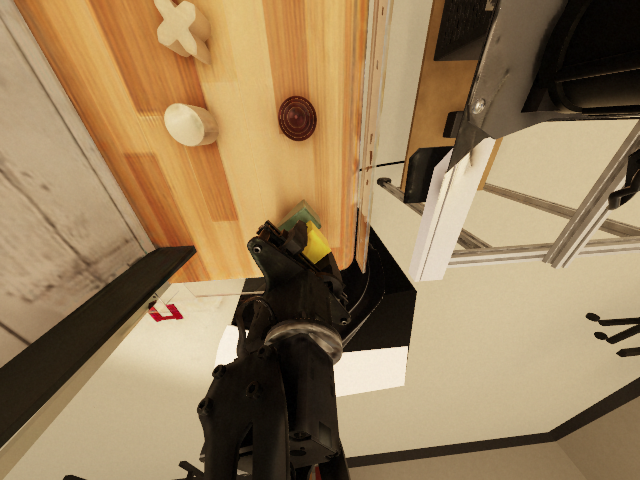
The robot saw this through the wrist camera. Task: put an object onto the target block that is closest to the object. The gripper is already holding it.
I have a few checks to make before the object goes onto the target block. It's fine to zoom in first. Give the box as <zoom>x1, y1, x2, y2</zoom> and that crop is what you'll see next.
<zoom>250, 180, 390, 320</zoom>
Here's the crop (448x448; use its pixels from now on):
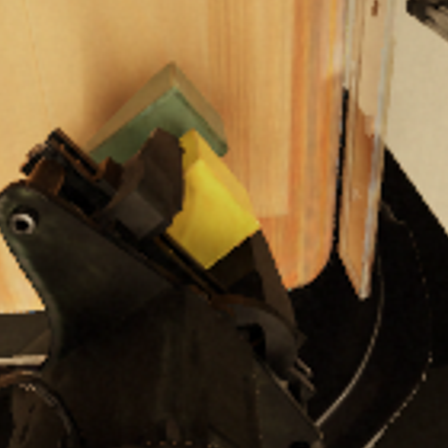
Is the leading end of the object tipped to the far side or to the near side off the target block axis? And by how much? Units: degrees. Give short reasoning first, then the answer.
Leading end at (186, 185)
20 mm back along its center line: (192, 210)
If it were straight, that would be at (188, 218)
The difference has a component of 7.2 px to the near side
At about 2.78 px/mm, that's 7.2 / 2.78 = 2.6 mm
Its tail end leans asin(2.6 / 20) = 7° that way, so its leading end points to the far side
So: Far side, 7 degrees
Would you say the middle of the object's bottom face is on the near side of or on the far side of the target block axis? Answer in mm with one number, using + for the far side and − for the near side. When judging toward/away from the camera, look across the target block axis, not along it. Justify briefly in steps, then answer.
Leading end at (186, 185), target block at (131, 174)
Gap along the axis ≈ 3.6 mm
Pushed straight on, it lands at (186, 180)
Its miss has a component of 3.8 px to the far side
Scale that way ≈ 2.6 px/mm
Offset = 3.8 / 2.6 = 1.5 mm
So: 1.5
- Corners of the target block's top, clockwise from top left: (33, 197), (174, 86), (231, 151), (94, 251)
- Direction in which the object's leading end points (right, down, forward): [-0.15, -0.39, 0.91]
